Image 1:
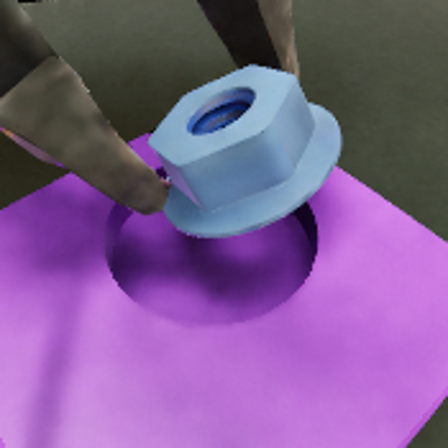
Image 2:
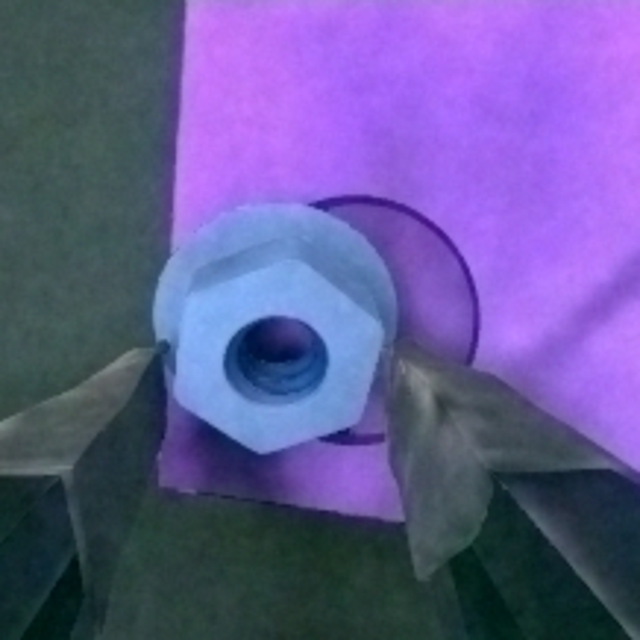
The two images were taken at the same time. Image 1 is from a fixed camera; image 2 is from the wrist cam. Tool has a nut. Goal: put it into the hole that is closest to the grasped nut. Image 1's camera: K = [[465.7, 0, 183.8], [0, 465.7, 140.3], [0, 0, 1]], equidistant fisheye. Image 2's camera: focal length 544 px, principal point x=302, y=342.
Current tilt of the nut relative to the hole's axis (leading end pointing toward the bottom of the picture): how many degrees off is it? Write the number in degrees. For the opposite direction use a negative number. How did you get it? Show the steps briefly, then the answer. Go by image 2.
Leading end at x=276, y=322
10 mm back along its center line: x=277, y=355
If it were straight, that would be at x=259, y=323
The difference has a component of 32.2 px toward the bottom of the picture
At about 8.06 px/mm, that's 32.2 / 8.06 = 4.0 mm
Its rear end leans asin(4.0 / 10) = 24° that way, so its leading end points toward the top of the picture
So: -24

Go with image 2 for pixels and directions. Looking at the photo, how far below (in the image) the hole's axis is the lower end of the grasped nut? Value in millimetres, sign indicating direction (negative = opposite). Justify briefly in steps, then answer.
Leading end at x=276, y=322, hole at x=350, y=322
Gap along the axis ≈ 9.2 mm
Pushed straight in, it lands at x=289, y=320
Its miss has a component of 1.2 px toward the top of the picture
Scale that way ≈ 6.41 px/mm
Offset = 1.2 / 6.41 = 0.2 mm
So: -0.2

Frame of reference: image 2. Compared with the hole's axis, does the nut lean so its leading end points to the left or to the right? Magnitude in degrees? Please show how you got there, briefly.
Leading end at x=276, y=322
10 mm back along its center line: x=277, y=355
If it were straight, that would be at x=259, y=323
The difference has a component of 15.8 px to the right
At about 7.83 px/mm, that's 15.8 / 7.83 = 2.0 mm
Its rear end leans asin(2.0 / 10) = 12° that way, so its leading end points to the left
So: 12° left

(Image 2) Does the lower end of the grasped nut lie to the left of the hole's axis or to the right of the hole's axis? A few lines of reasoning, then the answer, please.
Leading end at x=276, y=322, hole at x=350, y=322
Gap along the axis ≈ 9.2 mm
Pushed straight in, it lands at x=289, y=320
Its miss has a component of 60.8 px to the left
Scale that way ≈ 6.32 px/mm
Offset = 60.8 / 6.32 = 9.6 mm
So: left

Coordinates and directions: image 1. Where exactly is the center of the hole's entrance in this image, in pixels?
x=210, y=229

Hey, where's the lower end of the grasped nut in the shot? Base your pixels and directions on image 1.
x=249, y=166

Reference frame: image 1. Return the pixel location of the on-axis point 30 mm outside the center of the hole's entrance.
x=206, y=89

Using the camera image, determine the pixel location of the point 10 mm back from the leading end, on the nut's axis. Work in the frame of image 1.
x=225, y=121

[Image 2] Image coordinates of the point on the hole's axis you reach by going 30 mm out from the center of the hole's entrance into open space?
x=324, y=328

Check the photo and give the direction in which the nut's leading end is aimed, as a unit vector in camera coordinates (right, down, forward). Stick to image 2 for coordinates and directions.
[-0.04, -0.45, 0.89]

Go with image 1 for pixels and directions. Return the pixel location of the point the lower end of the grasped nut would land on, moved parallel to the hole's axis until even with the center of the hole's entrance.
x=247, y=201

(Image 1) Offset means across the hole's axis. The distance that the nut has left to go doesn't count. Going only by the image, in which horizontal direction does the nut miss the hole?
Rightward

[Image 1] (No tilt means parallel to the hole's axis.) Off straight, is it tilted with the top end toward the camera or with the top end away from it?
Top away
